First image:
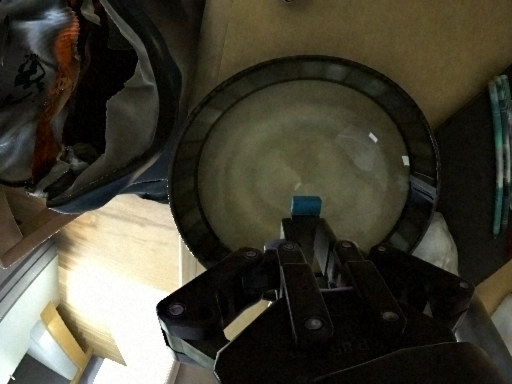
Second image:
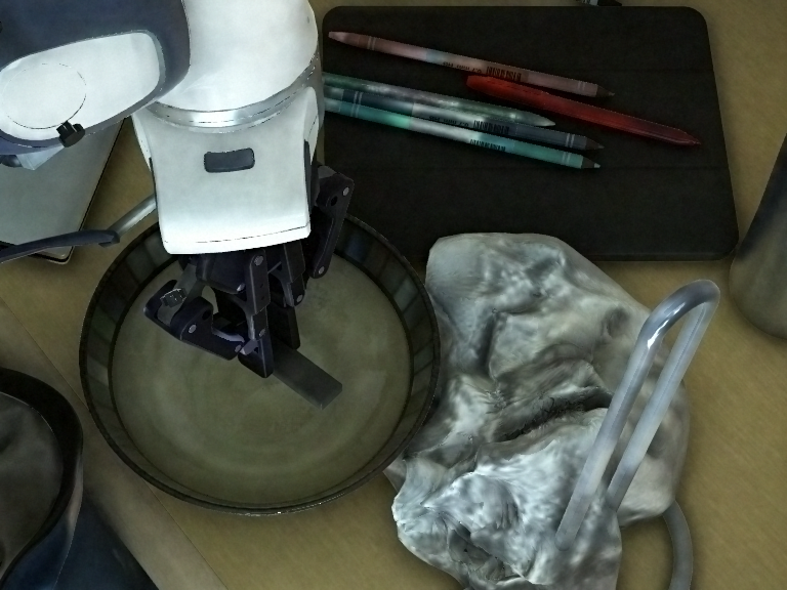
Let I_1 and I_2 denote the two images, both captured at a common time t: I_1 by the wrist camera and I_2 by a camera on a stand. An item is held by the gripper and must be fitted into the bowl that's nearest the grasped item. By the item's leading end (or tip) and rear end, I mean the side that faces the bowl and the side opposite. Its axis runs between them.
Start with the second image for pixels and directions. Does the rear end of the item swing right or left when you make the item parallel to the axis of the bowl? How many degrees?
1° right
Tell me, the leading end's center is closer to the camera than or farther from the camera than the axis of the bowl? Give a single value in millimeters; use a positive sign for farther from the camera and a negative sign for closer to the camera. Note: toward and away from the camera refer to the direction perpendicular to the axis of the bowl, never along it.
-17.0
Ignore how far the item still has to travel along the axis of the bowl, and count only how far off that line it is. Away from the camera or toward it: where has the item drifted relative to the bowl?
Toward it
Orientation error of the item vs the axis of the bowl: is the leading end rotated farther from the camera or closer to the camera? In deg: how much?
7° closer
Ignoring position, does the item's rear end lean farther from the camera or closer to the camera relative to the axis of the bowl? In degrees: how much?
7° farther
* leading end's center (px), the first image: [301, 243]
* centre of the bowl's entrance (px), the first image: [309, 211]
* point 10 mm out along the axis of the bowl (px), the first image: [310, 219]
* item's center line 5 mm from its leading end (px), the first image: [302, 247]
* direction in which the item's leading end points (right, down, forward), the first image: [0.03, -0.38, 0.93]
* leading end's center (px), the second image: [283, 365]
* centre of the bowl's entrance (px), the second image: [260, 345]
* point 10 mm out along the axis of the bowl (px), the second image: [260, 336]
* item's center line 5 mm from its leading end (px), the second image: [283, 360]
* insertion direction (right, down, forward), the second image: [-0.04, 0.49, 0.87]
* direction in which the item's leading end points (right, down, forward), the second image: [-0.02, 0.58, 0.81]
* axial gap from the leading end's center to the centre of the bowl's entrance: 8.3 mm
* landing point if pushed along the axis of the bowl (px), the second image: [283, 371]
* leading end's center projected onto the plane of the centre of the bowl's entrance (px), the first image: [300, 235]
